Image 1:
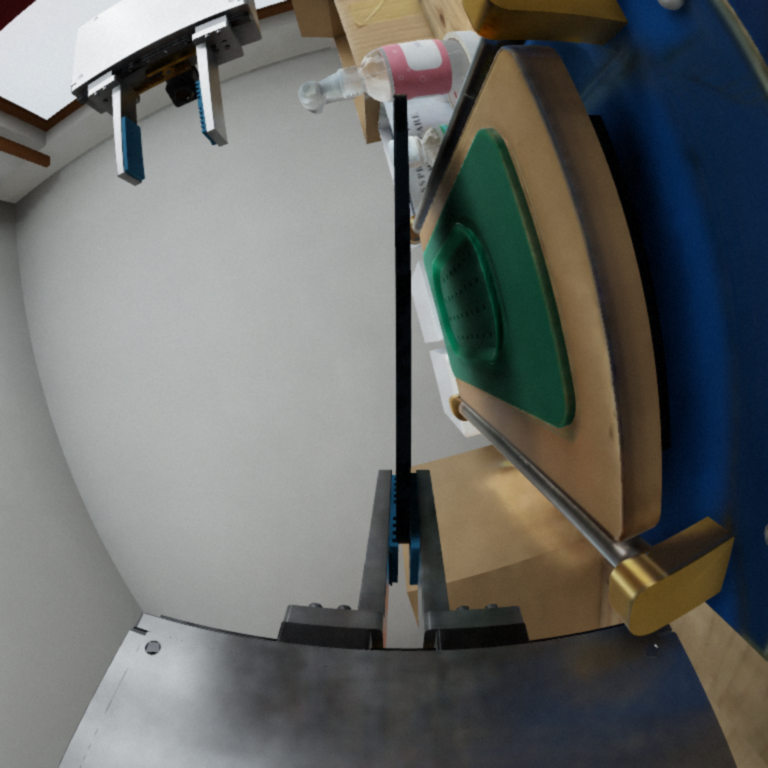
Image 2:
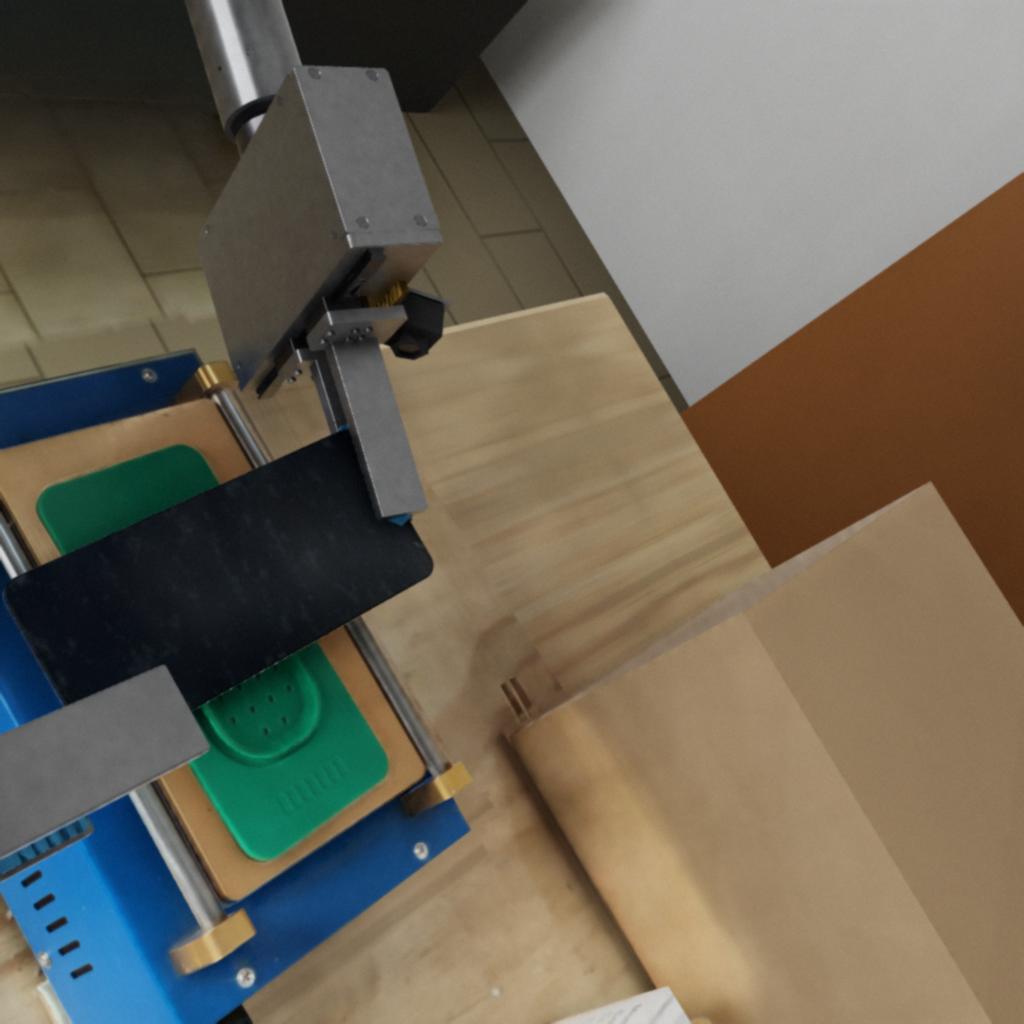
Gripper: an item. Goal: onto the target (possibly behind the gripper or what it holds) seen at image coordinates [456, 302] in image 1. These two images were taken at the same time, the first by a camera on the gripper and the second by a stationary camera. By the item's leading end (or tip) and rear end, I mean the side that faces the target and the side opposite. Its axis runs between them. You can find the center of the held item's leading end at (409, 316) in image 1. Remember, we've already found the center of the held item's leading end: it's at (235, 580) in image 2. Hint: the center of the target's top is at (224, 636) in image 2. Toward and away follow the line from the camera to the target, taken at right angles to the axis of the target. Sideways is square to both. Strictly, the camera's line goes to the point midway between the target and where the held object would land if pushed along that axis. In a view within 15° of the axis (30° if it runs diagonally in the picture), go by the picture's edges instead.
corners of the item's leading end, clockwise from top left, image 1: (406, 86), (409, 551), (407, 478), (405, 168)
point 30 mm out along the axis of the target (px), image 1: (391, 318)
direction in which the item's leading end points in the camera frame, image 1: [1.00, 0.00, -0.05]
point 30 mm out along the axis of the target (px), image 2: (260, 607)
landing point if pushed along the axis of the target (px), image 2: (208, 603)
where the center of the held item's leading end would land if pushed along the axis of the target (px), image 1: (464, 302)
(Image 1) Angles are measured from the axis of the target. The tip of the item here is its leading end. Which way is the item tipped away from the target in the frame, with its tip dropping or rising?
dropping
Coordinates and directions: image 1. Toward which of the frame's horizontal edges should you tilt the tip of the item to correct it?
Toward the top edge
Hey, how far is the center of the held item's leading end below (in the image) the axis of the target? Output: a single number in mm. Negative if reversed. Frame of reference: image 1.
0.8
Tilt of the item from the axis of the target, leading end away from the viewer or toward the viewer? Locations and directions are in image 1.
toward
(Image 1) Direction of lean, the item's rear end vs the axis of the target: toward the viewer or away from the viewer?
away
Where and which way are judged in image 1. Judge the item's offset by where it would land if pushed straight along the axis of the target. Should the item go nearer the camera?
No
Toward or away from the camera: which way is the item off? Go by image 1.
Toward the camera
